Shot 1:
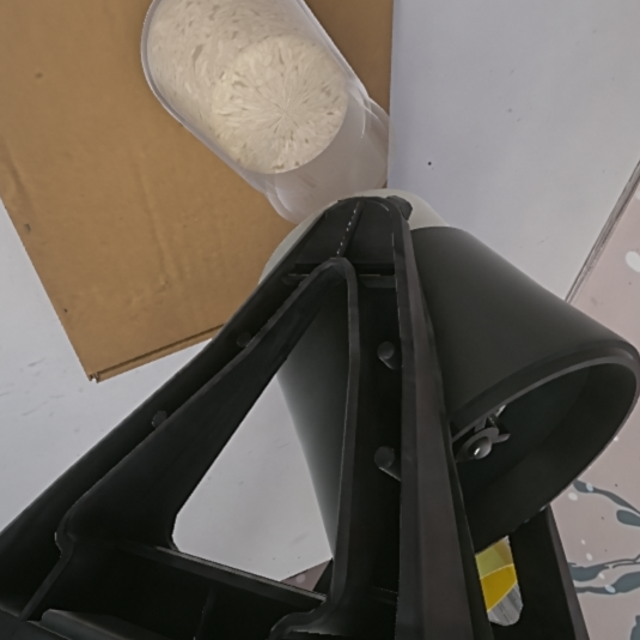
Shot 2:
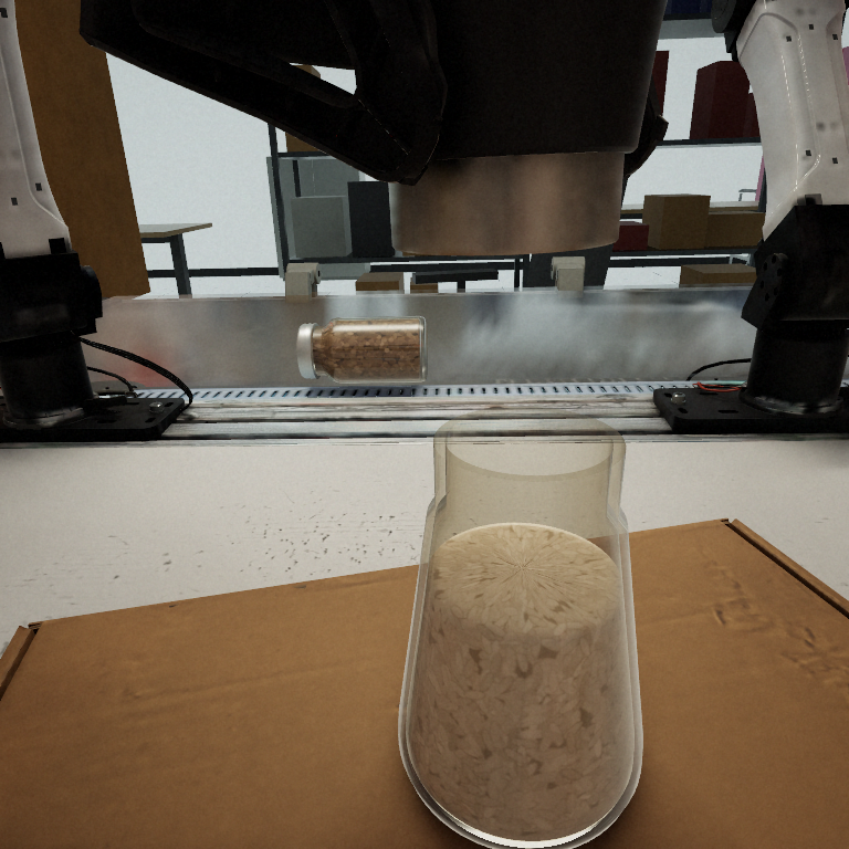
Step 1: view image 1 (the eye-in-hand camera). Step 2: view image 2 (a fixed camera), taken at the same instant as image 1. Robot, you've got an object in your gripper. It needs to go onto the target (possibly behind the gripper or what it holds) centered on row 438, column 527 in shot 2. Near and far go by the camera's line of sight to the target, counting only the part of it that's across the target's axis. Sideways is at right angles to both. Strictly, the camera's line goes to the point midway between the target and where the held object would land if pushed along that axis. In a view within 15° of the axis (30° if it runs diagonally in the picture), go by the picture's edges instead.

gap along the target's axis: 38.9 mm
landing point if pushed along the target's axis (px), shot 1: (282, 185)
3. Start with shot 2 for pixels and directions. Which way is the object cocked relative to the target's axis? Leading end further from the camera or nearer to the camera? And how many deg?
0 deg
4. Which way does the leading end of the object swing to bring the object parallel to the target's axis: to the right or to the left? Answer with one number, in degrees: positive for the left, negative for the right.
1
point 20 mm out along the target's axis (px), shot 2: (530, 346)
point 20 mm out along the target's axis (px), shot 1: (370, 206)
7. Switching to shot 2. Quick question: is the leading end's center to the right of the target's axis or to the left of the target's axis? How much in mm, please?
left, 6.3 mm
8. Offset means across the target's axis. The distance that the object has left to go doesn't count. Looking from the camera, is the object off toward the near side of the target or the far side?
Far side
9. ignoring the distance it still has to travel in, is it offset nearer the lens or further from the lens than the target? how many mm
further from the lens, 14.1 mm
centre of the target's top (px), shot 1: (334, 166)
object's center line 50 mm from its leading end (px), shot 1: (485, 455)
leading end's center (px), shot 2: (502, 242)
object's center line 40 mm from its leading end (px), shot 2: (503, 20)
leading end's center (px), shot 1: (351, 275)
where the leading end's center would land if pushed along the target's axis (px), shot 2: (499, 414)
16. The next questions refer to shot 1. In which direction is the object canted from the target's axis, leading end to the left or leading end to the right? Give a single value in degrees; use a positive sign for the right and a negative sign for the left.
1
